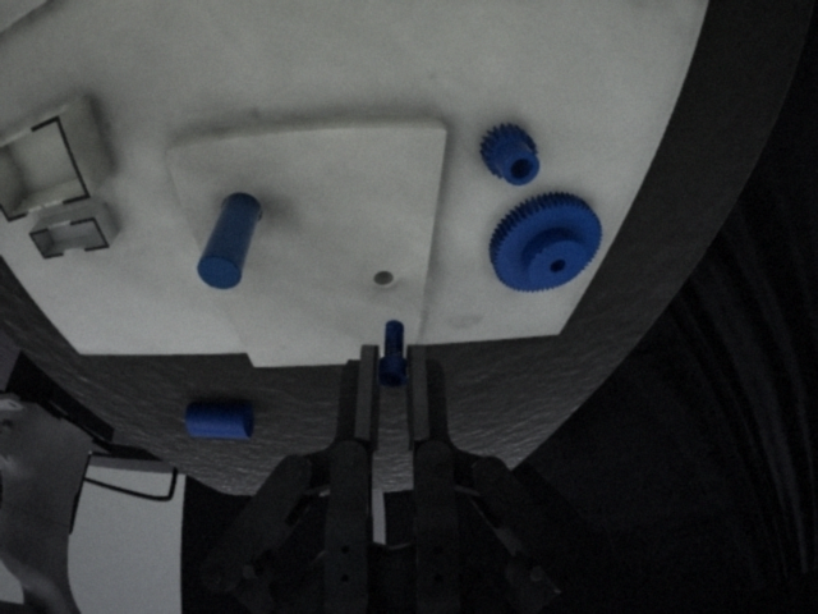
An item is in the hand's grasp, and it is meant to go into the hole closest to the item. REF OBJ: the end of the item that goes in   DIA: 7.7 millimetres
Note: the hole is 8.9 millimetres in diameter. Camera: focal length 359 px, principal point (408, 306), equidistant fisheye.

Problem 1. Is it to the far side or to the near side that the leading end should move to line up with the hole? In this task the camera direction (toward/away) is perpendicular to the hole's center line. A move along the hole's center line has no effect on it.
near side
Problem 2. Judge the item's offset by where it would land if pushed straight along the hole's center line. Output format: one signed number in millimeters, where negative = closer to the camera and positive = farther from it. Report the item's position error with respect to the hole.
1.5
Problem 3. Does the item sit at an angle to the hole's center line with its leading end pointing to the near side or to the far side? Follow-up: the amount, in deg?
far side, 2 deg
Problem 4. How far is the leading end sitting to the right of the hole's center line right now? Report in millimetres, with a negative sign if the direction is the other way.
2.6
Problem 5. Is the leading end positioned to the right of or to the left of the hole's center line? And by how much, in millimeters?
right, 2.6 mm
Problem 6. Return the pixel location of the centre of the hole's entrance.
(383, 278)
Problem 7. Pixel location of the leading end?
(394, 325)
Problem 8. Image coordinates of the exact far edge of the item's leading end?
(395, 331)
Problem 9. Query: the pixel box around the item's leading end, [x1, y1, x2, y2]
[385, 319, 404, 331]
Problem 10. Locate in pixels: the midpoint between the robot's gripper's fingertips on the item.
(392, 371)
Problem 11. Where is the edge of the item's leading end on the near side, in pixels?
(394, 319)
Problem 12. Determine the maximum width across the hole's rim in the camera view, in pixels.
19 px
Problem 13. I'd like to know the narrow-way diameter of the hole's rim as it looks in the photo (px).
13 px
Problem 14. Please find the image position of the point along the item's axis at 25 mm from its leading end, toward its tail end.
(392, 376)
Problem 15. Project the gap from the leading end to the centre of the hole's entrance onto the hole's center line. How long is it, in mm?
26.8 mm
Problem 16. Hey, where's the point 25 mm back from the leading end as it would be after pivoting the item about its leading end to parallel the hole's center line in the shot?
(401, 377)
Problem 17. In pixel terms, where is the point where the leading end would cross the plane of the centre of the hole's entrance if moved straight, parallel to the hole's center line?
(389, 280)
